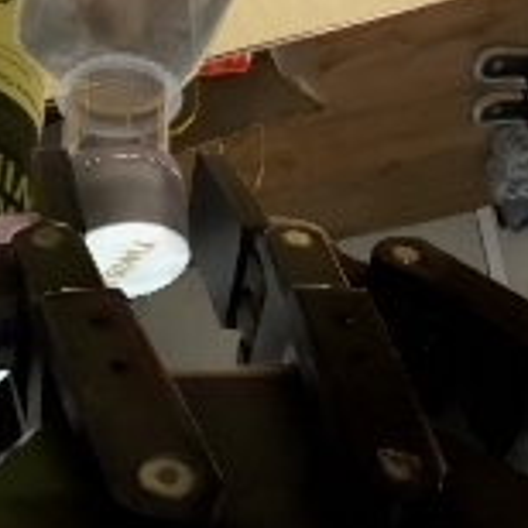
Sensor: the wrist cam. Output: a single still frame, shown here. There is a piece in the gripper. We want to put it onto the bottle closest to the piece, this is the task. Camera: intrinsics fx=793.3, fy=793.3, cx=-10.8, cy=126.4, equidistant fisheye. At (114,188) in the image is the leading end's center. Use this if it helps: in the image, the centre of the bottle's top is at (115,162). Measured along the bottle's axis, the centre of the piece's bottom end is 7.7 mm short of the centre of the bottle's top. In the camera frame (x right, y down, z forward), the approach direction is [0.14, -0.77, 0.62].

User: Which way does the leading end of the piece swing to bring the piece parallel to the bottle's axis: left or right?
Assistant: Right
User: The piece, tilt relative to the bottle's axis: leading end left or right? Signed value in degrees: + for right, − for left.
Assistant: -9
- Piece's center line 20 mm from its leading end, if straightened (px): (110,262)
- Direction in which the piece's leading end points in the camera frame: [-0.01, -0.71, 0.70]
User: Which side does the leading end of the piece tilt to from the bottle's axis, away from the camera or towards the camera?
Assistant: Away
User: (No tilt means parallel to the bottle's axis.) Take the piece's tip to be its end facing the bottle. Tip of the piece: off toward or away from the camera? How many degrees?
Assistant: Away, 5°
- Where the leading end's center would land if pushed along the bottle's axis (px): (116,161)
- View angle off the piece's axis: 50 deg
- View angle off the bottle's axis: 53 deg
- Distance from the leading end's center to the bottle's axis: 0 mm
